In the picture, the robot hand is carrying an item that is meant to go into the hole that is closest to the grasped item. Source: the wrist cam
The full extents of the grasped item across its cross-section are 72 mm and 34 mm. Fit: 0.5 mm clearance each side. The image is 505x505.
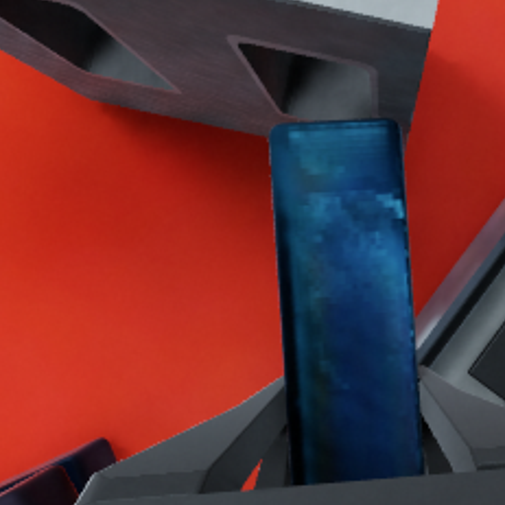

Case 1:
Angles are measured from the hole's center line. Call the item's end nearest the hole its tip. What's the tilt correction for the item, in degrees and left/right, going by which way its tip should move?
15° right

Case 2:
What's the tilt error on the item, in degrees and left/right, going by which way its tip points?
15° left

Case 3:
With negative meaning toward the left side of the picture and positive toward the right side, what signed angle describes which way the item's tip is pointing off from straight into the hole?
-15°

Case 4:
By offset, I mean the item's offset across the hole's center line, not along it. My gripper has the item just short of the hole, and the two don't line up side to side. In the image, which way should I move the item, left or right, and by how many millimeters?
Left, 10.1 mm
